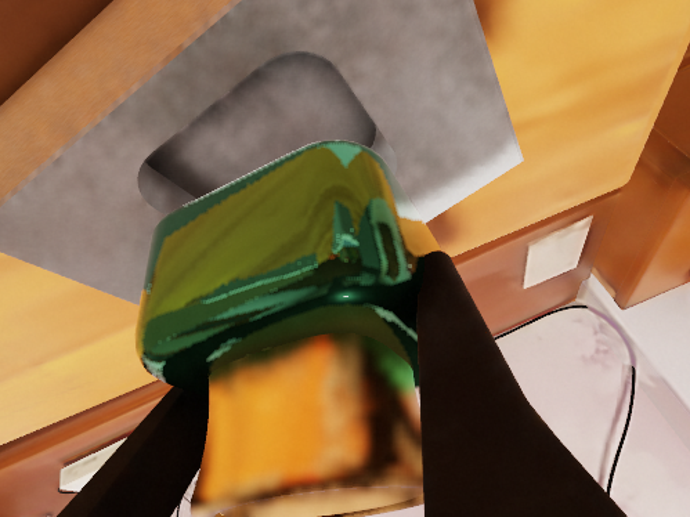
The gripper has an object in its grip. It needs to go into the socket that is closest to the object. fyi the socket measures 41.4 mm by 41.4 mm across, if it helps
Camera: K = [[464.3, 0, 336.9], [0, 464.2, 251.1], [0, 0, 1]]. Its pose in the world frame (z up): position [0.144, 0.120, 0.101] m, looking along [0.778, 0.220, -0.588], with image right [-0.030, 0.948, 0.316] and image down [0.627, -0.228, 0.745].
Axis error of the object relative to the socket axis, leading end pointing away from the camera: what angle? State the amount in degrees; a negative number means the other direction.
-1

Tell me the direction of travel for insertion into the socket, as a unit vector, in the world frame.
[0.00, 0.00, -1.00]

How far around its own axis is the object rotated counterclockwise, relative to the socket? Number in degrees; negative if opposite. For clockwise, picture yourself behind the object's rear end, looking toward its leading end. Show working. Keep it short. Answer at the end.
Across its leading end, its midline runs from (215, 278) to (410, 198)
Matched to the socket, that would run from (218, 279) to (408, 195)
So it's rolled about 2° clockwise
Answer: -2

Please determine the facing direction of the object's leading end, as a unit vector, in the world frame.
[-0.06, 0.22, -0.97]

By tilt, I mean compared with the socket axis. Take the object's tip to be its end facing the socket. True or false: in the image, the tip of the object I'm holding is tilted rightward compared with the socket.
True

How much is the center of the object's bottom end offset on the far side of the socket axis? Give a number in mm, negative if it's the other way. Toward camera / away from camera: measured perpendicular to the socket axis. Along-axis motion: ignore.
0.0

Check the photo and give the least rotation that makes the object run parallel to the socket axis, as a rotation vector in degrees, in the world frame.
[-13, -3, 0]

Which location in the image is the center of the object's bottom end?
(305, 241)

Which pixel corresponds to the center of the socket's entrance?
(280, 178)

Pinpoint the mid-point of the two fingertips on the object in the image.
(330, 326)

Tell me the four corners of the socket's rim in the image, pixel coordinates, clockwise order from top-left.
(113, 183), (308, 26), (410, 174), (262, 273)

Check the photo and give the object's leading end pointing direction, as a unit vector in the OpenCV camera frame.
[-0.10, -0.81, 0.57]

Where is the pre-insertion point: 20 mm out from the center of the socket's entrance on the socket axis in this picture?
(308, 256)

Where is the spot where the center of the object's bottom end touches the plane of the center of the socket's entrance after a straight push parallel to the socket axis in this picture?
(281, 178)

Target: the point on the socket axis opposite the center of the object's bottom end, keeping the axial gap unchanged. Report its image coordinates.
(303, 242)
